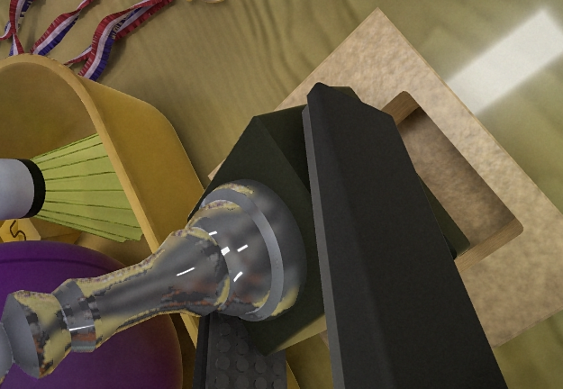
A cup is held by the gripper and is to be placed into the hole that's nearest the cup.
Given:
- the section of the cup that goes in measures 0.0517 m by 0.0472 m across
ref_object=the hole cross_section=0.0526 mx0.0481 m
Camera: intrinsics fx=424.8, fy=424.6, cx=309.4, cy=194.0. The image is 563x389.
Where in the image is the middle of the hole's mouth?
(397, 207)

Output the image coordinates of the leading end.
(350, 211)

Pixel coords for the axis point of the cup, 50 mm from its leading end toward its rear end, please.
(199, 267)

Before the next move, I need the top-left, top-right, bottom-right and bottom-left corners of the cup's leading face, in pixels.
(347, 83), (473, 246), (352, 323), (265, 187)

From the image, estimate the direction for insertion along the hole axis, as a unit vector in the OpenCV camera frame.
[0.38, -0.05, 0.92]

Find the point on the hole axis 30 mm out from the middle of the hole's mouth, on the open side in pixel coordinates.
(373, 217)

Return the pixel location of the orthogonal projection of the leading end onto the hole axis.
(387, 211)

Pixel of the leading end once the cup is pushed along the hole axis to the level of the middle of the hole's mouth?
(363, 207)

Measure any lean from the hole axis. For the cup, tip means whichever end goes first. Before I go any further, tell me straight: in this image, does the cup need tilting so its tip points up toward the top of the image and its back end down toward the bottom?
No

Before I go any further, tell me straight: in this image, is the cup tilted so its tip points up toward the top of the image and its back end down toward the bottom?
Yes

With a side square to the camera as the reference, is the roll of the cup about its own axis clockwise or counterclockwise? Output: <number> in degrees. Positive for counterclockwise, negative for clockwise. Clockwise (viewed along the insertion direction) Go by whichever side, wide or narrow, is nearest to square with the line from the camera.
17.6

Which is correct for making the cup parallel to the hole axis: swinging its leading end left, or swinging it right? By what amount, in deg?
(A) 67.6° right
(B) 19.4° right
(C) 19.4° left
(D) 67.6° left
C

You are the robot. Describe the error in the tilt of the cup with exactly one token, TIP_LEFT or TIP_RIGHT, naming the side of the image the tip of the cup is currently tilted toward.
TIP_RIGHT

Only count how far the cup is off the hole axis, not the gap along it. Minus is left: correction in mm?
10 mm

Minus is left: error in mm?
-10 mm

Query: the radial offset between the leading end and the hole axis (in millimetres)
10 mm
